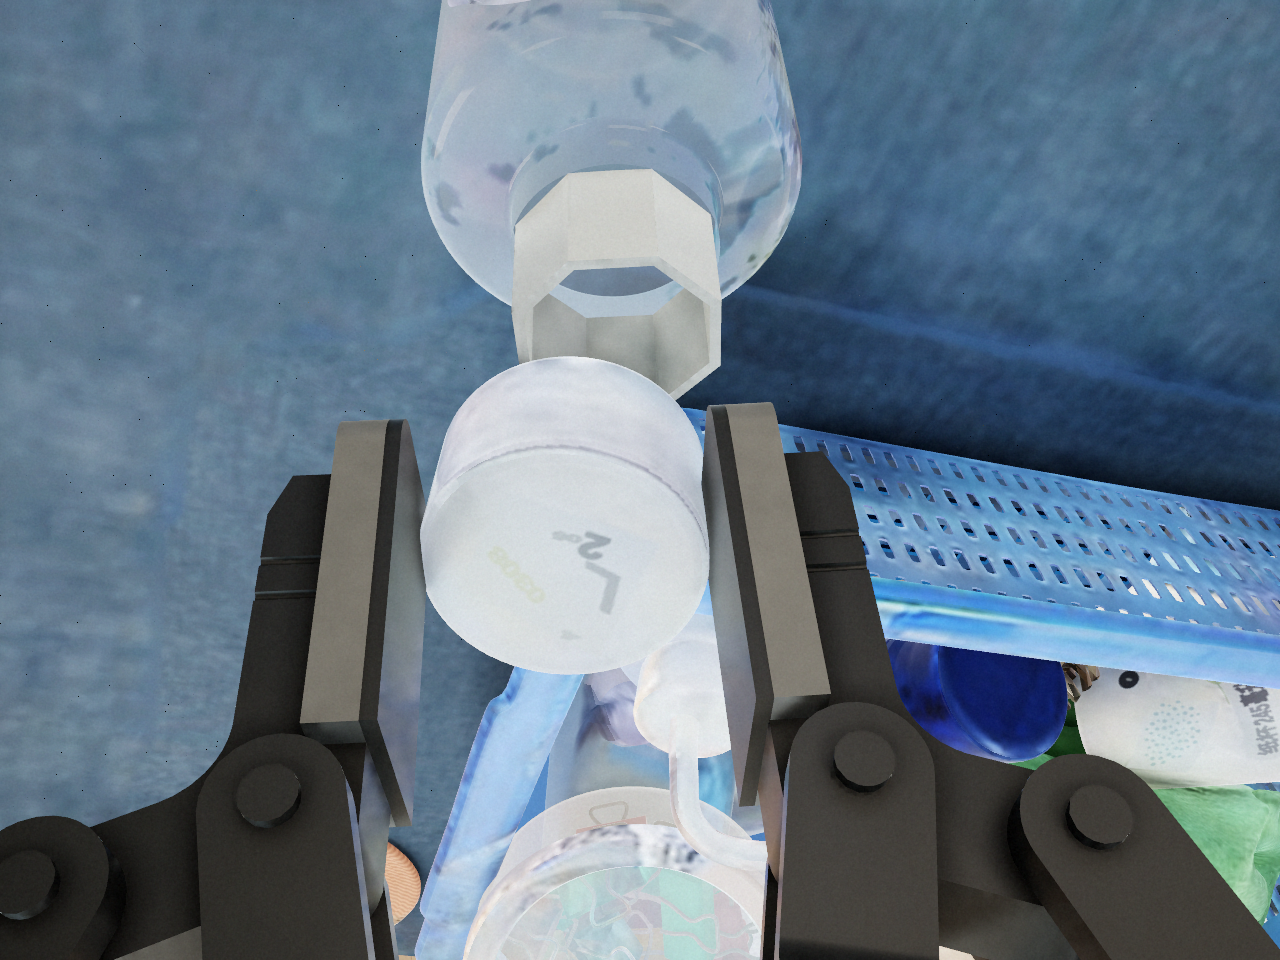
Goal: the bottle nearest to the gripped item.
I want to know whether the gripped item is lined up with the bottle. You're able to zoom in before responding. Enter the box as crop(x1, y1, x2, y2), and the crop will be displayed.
crop(330, 240, 890, 800)
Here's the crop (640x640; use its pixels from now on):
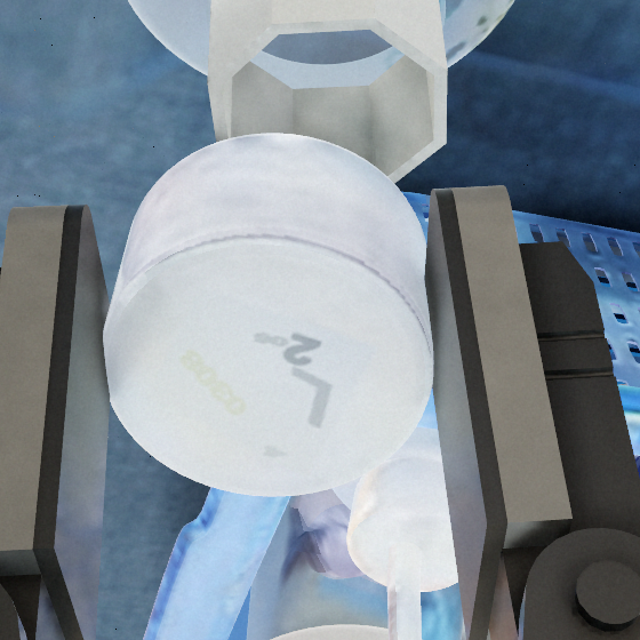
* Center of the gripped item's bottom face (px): (278, 259)
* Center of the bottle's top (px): (328, 115)
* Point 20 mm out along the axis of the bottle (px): (334, 248)
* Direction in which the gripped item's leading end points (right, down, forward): [0.01, -0.56, 0.83]
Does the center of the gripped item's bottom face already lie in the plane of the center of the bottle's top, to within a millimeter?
No
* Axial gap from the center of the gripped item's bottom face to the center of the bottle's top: 10.1 mm
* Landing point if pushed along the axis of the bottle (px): (278, 195)
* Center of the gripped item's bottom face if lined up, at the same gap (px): (331, 179)
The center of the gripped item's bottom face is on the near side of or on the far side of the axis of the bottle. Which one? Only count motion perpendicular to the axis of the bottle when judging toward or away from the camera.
Far side
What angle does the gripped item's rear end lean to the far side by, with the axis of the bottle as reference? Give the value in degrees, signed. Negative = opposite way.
-14
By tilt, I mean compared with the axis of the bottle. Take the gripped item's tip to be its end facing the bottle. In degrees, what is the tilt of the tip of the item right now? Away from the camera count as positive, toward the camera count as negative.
+14°
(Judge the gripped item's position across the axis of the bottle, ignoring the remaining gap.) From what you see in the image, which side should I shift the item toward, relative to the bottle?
The right
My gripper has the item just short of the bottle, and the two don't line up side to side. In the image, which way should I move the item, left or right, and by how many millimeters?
Right, 5.9 mm
